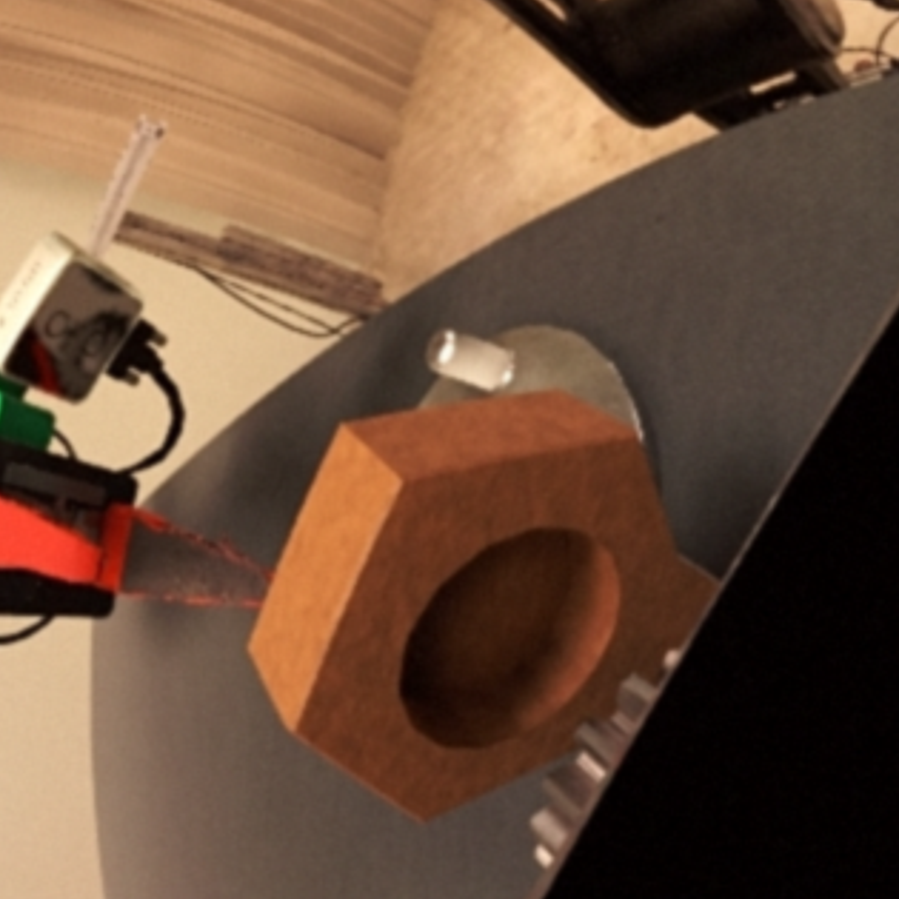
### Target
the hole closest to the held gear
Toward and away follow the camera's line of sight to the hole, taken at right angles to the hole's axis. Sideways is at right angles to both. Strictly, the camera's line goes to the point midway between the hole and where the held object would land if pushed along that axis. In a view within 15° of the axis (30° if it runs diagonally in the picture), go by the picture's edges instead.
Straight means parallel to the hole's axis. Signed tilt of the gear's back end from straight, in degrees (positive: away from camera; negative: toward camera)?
+2°
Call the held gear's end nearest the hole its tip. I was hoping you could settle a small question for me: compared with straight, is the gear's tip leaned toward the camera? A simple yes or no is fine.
Yes
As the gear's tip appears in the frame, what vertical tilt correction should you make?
Tip tilted up
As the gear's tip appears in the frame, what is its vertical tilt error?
Tip tilted down
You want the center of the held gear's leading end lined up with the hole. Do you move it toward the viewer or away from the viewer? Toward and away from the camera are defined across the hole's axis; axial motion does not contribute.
toward
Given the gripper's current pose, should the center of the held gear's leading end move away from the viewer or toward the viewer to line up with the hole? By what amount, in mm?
6.1 mm toward
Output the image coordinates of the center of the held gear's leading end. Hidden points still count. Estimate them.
[639, 760]
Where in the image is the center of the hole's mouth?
[517, 646]
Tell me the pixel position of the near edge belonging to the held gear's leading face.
[589, 710]
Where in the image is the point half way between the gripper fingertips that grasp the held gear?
[727, 812]
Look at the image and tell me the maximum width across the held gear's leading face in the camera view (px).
279
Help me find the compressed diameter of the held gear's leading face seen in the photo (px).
118
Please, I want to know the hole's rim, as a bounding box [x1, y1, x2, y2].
[399, 528, 620, 748]
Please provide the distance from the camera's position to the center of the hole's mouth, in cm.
11.7 cm
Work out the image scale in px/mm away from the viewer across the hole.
3.9
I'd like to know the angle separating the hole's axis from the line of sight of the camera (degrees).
50
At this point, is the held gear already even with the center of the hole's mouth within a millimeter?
no
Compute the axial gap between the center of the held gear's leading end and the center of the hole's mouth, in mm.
27.3
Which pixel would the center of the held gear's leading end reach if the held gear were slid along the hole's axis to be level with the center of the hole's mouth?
[536, 660]
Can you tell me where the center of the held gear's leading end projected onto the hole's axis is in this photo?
[622, 749]
